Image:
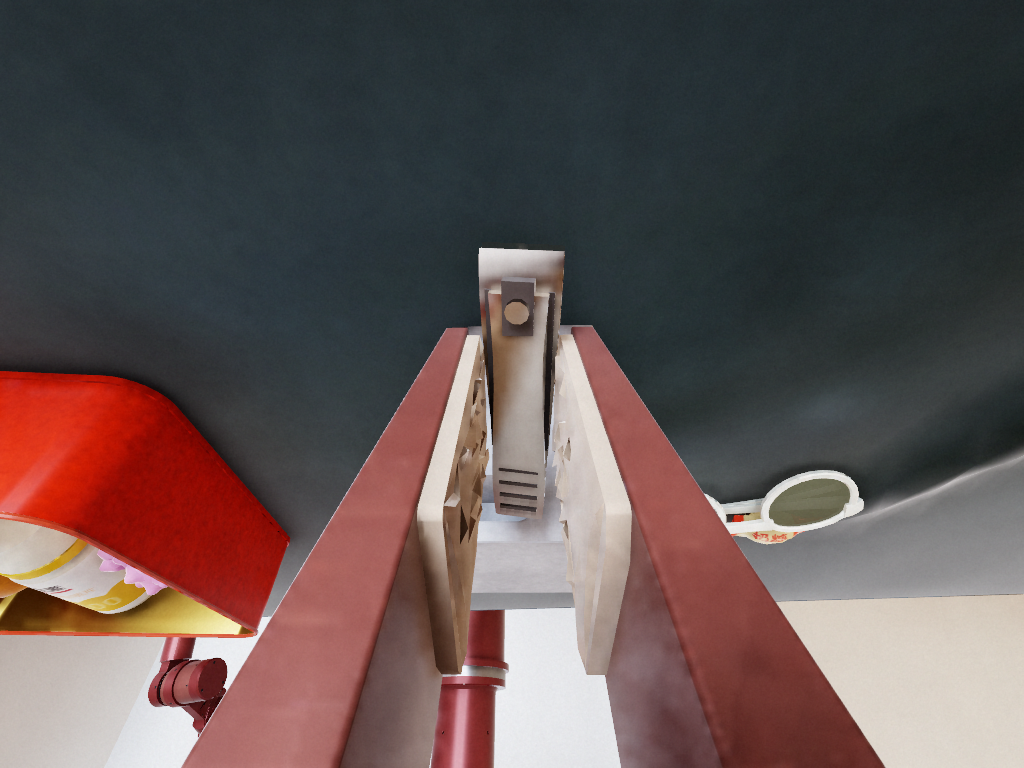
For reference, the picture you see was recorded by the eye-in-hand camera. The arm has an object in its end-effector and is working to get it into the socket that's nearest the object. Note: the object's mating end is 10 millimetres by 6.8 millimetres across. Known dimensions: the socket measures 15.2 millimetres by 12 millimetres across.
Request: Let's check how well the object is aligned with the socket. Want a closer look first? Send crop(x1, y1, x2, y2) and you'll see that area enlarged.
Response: crop(360, 380, 630, 650)
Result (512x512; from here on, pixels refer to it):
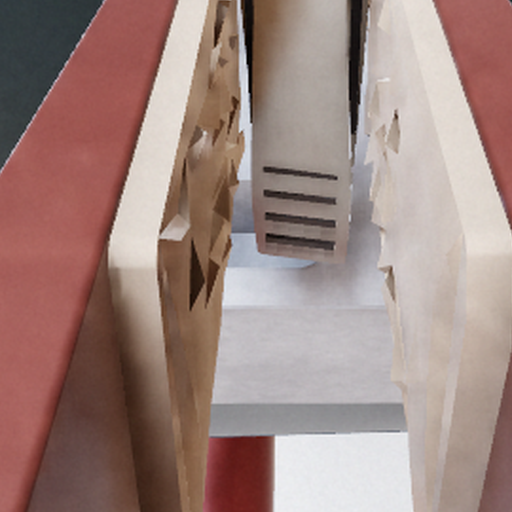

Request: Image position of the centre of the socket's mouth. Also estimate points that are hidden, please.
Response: (258, 222)

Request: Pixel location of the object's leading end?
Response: (304, 242)

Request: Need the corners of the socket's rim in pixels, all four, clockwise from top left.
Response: (202, 180), (317, 179), (319, 267), (194, 268)

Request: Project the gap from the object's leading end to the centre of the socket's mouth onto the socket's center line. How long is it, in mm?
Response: 10.9 mm

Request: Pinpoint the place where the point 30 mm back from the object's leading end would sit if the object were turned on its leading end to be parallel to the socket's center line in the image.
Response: (302, 81)

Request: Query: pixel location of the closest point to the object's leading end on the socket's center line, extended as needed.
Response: (253, 179)

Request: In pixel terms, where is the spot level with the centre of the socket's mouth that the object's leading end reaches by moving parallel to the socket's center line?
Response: (305, 282)

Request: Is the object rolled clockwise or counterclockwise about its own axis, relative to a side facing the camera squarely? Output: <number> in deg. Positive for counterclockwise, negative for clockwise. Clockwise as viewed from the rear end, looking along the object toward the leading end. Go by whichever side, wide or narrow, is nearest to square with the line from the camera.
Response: -7.9

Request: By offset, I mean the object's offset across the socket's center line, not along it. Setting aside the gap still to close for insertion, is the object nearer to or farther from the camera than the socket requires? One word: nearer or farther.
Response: nearer

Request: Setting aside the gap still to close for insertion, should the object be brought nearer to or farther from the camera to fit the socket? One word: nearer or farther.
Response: farther

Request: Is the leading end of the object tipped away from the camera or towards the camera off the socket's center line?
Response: Towards

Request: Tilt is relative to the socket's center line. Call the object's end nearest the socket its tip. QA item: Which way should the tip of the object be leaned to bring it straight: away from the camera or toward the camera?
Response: The tip should be leaned 12.0° away from the camera.

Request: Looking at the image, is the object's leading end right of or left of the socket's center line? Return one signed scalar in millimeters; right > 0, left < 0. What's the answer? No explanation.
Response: 5.3

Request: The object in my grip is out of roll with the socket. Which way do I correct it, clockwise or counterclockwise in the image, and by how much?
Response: Counterclockwise, by 8.5°.

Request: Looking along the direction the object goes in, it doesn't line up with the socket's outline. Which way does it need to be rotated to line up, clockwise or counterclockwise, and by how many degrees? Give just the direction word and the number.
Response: counterclockwise 8.5

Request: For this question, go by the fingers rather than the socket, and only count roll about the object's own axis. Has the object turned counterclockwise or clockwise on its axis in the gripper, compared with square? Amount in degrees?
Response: Clockwise, 8.6°
